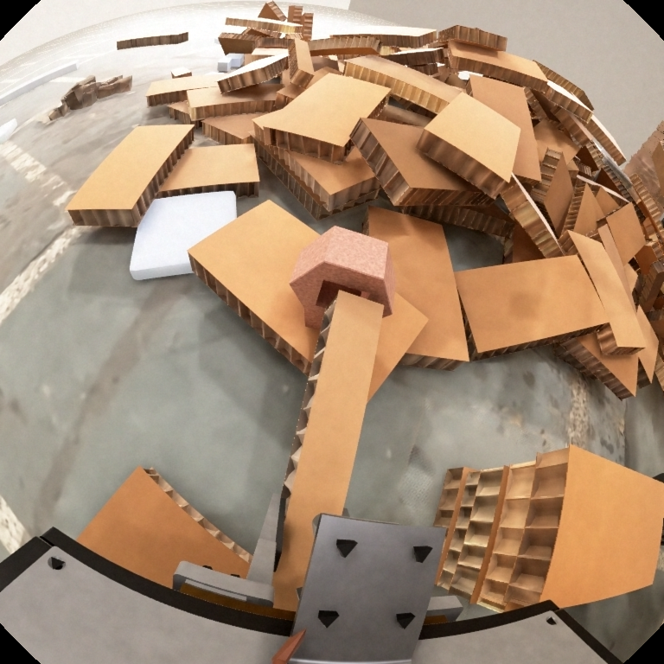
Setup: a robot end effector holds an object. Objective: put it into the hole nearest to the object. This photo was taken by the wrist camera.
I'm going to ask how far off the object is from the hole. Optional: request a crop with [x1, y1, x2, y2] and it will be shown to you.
[240, 240, 500, 500]
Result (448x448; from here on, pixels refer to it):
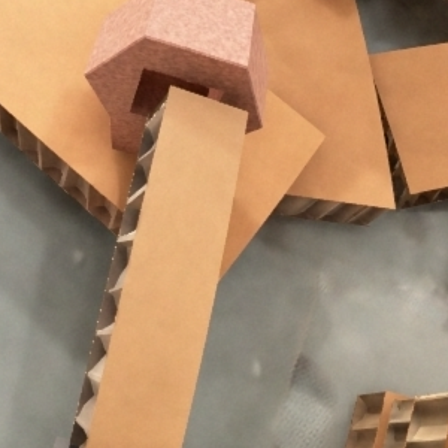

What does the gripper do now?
Tilt the object's rear end 10 degrees to the near side, pivoting on its leading end. Turn it 6 degrees counterclockwise, as seen from its rear end. Move the object 8 mm left and 2 mm to the far side. Then slide it straight in.
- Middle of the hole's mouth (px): [174, 102]
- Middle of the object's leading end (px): [195, 113]
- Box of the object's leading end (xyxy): [148, 85, 248, 136]
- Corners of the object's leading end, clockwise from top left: [170, 85], [248, 112], [216, 136], [148, 114]
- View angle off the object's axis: 65 degrees
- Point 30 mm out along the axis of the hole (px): [156, 181]
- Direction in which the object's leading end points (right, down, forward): [0.21, -0.92, 0.32]
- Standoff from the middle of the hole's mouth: 4 mm
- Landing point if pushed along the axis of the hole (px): [197, 103]
